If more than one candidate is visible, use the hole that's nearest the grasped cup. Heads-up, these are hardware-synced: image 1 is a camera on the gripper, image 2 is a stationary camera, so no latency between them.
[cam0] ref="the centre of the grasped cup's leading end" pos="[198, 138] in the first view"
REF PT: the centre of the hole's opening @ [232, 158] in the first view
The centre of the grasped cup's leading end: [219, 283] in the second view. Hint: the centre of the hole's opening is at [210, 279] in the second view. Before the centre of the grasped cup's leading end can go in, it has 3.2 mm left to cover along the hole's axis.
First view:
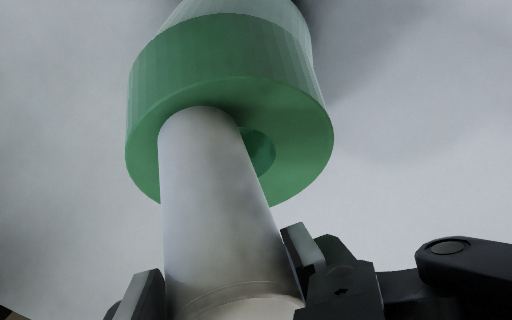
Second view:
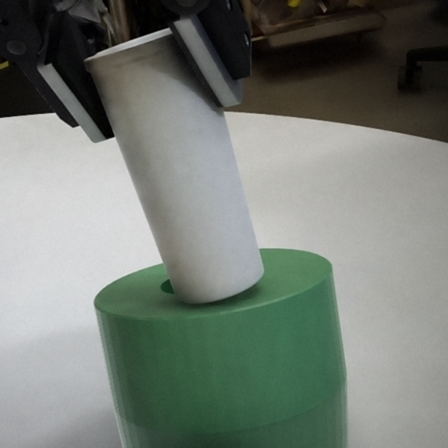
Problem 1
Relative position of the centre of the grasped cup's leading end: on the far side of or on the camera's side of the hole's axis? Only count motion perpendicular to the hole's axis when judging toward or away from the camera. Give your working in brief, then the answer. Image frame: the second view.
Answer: The second view: leading end at [219, 283], hole at [210, 279]
The first view: leading end at [198, 138], hole at [232, 158]
Let g be the gap along the axis, d the offset away from the second view's camera, and s the offset to the right in the second view
s ≈ 2.8 mm
In the second view it looks -1.8 mm out along the axis: 0.97 g + 0.25 d = -1.8
In the first view it looks -10.7 mm across the axis (right is positive): 0.41 d - 0.91 s = -10.7
Solving: g = 3.3 mm, d = -19.9 mm
=> Camera's side

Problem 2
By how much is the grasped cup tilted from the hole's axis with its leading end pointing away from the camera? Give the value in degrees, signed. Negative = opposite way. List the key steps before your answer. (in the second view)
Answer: If it were straight, the grasped cup would be seen about 75° from end-on
It's seen about 70° from end-on
Its back end leans 75 - 70 = 5° towards the camera, so its leading end points away from the camera
=> 5

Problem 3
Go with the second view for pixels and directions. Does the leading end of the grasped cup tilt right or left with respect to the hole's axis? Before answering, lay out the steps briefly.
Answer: Leading end at [219, 283]
50 mm back along its center line: [171, 131]
If it were straight, that would be at [193, 124]
The difference has a component of 23.1 px left
At about 3.37 px/mm, that's 23.1 / 3.37 = 6.9 mm
Its back end leans asin(6.9 / 50) = 8° that way, so its leading end points right
=> Right

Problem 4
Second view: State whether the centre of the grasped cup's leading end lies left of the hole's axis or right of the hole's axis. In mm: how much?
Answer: Right, 2.8 mm

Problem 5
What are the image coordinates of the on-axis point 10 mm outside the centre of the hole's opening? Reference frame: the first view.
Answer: [235, 178]

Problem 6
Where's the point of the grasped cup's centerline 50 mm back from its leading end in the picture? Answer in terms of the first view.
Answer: [222, 248]

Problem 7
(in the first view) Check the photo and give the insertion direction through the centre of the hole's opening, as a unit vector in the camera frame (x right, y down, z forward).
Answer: [-0.14, -0.75, 0.64]

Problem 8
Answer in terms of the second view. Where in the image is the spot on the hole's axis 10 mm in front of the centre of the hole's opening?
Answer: [205, 250]

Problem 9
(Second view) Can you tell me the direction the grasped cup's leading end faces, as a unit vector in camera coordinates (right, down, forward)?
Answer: [0.32, 0.92, 0.25]

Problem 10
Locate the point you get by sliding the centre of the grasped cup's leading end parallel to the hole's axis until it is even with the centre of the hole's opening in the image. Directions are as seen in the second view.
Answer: [221, 293]

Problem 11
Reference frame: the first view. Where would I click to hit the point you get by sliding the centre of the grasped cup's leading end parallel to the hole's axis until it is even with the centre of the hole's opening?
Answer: [198, 132]
